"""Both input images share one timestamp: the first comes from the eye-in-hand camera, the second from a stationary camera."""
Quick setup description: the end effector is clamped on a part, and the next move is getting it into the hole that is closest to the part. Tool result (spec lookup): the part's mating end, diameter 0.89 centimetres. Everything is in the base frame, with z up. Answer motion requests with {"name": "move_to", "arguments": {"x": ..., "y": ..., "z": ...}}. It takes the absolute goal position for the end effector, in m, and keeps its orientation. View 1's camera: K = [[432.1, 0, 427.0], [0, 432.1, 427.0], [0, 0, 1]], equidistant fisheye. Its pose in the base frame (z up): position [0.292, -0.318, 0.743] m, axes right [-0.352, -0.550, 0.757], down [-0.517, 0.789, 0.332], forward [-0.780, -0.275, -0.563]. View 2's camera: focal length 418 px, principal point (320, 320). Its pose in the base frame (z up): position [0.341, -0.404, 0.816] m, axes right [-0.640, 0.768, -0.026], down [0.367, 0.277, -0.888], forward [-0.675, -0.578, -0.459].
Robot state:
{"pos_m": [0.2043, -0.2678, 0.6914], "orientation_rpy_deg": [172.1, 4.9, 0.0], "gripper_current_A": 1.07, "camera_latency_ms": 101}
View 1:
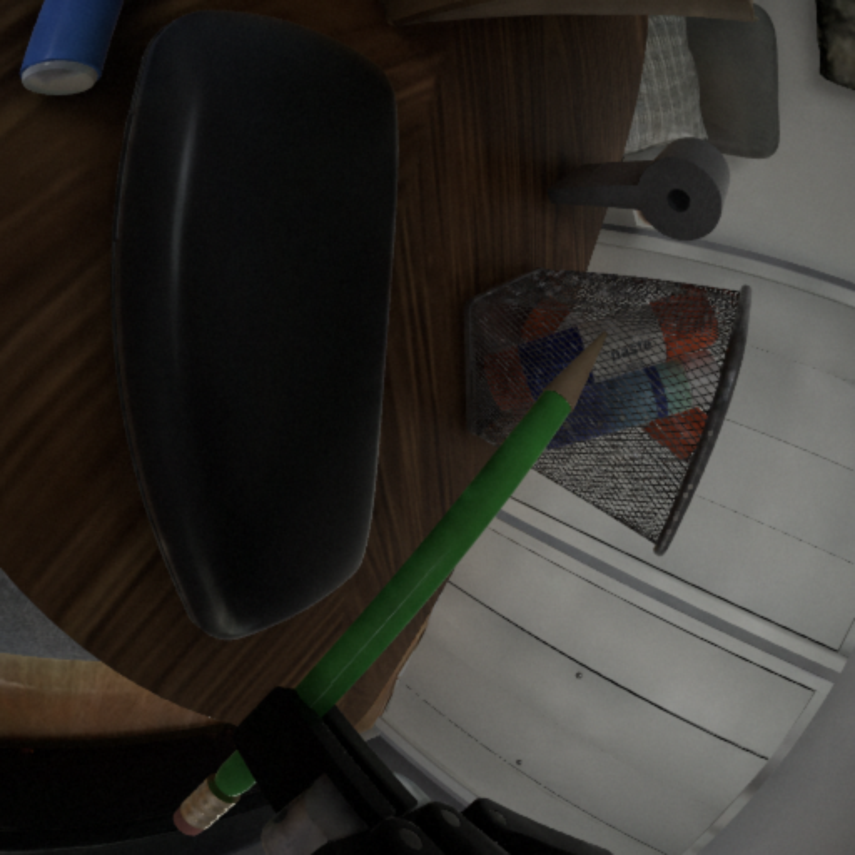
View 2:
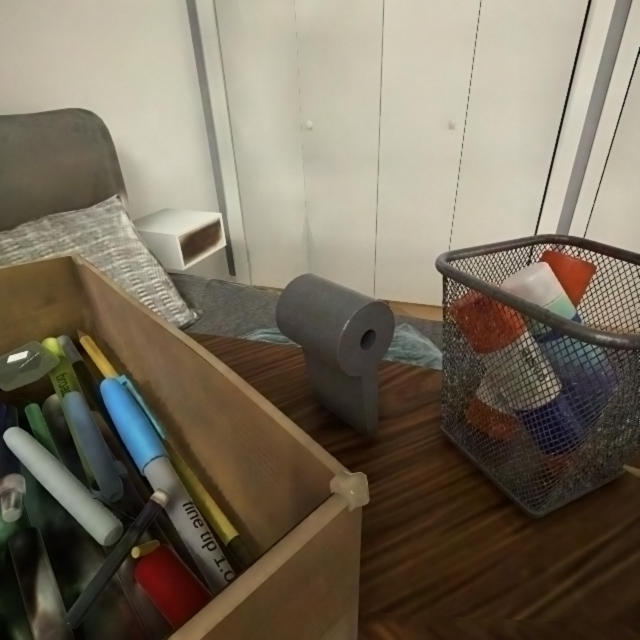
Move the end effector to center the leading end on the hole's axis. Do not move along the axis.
{"name": "move_to", "arguments": {"x": 0.2030, "y": -0.2676, "z": 0.6888}}

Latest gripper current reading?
1.07 A

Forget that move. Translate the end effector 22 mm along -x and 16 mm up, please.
{"name": "move_to", "arguments": {"x": 0.1823, "y": -0.2678, "z": 0.7074}}
